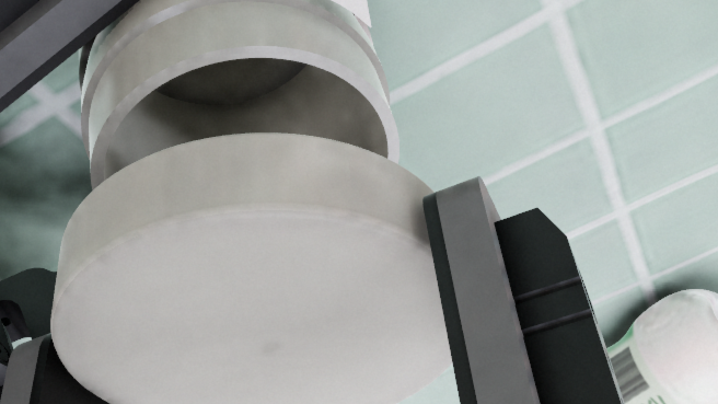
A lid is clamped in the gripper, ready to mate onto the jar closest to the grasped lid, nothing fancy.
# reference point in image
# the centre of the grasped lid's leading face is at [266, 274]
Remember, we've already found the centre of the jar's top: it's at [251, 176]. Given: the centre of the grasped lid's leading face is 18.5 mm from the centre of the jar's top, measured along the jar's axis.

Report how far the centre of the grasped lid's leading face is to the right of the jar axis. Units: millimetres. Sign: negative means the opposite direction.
-0.6
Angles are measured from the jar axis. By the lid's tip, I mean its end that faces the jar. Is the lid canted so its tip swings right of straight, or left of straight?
Right
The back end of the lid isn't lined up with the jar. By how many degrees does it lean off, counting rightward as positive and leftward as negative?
-7°
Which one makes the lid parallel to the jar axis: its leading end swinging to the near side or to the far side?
far side
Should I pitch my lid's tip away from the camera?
Yes.
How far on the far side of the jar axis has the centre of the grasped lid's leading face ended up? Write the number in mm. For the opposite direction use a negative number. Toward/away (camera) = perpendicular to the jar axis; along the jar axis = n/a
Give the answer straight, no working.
0.6
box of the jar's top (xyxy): [90, 45, 399, 274]
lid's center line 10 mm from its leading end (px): [268, 336]
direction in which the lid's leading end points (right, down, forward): [-0.10, -0.81, 0.58]
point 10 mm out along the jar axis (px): [260, 225]
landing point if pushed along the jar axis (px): [248, 180]
